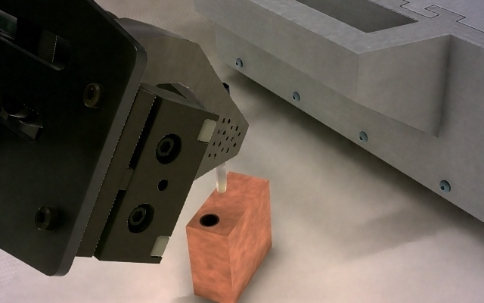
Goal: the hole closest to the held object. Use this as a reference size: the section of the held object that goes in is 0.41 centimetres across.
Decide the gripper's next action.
Tilt the held object's tail end 4° left and 3° to the near side, pivoting on its lower end. Move the held object 5.5 mm left and 3.9 mm to the near side. Then push it straight in.
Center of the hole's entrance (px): [209, 220]
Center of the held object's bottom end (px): [221, 191]
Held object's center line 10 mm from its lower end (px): [221, 168]
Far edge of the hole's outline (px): [209, 215]
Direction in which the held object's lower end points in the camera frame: [0.00, 0.86, 0.52]
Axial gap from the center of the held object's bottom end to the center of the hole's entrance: 9.8 mm
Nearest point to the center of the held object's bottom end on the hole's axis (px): [207, 199]
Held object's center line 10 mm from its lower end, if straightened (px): [219, 169]
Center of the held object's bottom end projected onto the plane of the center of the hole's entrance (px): [223, 212]
